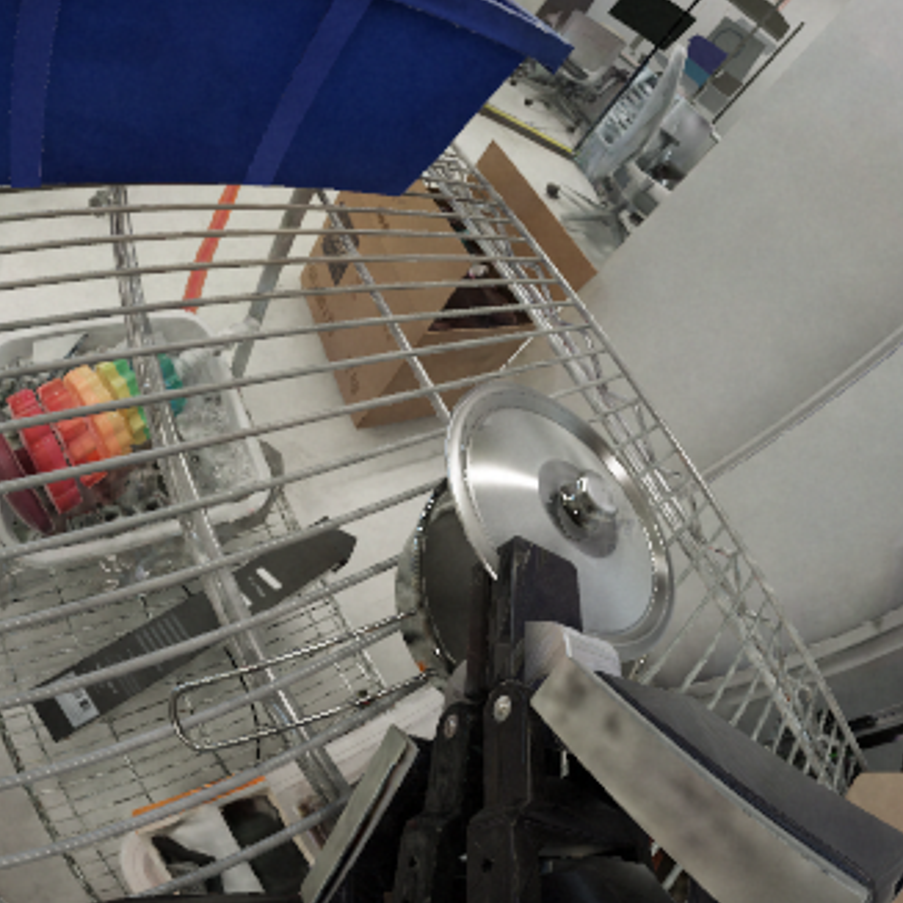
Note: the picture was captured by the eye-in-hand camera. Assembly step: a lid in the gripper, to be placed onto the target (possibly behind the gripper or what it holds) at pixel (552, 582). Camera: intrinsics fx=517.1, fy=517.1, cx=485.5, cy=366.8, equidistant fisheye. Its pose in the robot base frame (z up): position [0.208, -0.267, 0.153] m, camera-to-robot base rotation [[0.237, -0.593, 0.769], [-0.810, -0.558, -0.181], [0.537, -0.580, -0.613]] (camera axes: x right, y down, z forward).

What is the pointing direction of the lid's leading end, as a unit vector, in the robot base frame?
[-0.16, 0.07, -0.98]
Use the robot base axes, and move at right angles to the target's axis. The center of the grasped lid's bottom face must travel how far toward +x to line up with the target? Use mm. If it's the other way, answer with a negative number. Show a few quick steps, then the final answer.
Move toward the bottom of the picture ≈ 17.0 mm, along [-0.66, -0.75, 0.00]
Move away from the viewer ≈ -1.7 mm, along [0.75, -0.66, 0.00]
x: 17.0 × -0.66 + -1.7 × 0.75 = -12.5 mm
Final answer: -12.5
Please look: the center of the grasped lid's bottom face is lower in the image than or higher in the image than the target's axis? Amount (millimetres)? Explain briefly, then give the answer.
Leading end at (569, 514), target at (552, 582)
Gap along the axis ≈ 19.7 mm
Pushed straight on, it lands at (531, 537)
Its miss has a component of 50.1 px toward the top of the picture
Scale that way ≈ 2.95 px/mm
Offset = 50.1 / 2.95 = 17.0 mm
Final answer: 17.0 mm higher
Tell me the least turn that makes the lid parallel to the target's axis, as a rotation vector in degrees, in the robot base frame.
[-4, -9, 0]
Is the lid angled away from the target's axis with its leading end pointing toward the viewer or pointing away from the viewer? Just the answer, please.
toward
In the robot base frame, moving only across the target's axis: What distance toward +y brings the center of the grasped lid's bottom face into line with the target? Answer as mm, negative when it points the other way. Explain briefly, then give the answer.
Move toward the bottom of the picture ≈ 17.0 mm, along [-0.66, -0.75, 0.00]
Move away from the viewer ≈ -1.7 mm, along [0.75, -0.66, 0.00]
y: 17.0 × -0.75 + -1.7 × -0.66 = -11.6 mm
Final answer: -11.6
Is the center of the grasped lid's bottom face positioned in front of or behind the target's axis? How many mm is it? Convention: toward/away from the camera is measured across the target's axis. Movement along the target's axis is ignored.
1.7 mm behind
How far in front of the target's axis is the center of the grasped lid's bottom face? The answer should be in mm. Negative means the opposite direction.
-1.7
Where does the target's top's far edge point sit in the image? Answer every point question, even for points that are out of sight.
(629, 534)
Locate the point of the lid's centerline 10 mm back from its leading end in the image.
(593, 497)
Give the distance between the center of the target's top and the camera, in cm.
17.5 cm
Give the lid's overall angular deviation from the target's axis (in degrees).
10
